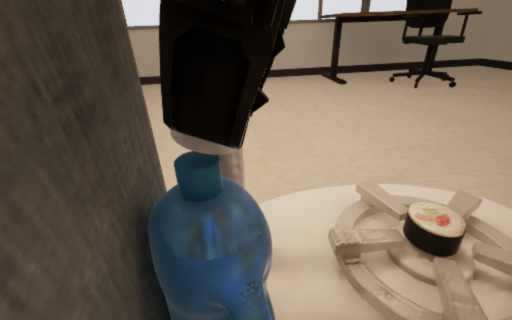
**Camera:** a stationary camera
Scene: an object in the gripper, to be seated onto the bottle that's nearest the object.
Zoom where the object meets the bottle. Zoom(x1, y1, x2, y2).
zoom(150, 90, 270, 210)
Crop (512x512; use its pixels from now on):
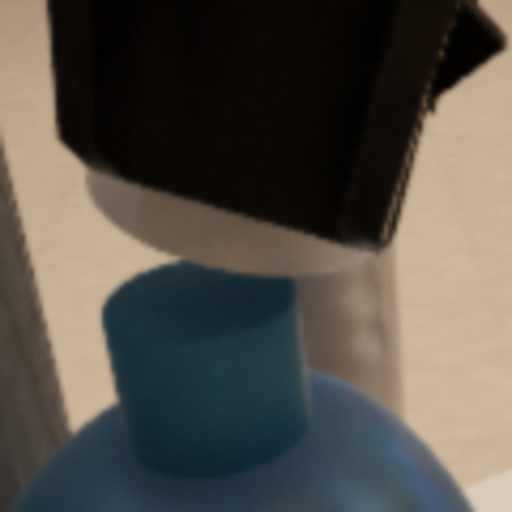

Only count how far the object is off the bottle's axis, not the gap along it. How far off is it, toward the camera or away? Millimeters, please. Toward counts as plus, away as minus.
-9.0 mm

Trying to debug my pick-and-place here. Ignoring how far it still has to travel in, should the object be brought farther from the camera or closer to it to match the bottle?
Closer

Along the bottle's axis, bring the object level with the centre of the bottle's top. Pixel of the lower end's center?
(245, 242)

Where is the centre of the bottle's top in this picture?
(199, 294)

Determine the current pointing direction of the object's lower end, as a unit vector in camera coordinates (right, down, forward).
[-0.25, 0.85, 0.46]

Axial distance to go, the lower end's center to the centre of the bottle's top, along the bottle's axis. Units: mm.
3.7 mm

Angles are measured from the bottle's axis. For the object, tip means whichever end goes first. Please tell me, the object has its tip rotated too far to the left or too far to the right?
Too far to the left.

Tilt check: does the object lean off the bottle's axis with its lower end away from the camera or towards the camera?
away

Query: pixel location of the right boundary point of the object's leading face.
(382, 221)

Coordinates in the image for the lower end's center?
(240, 203)
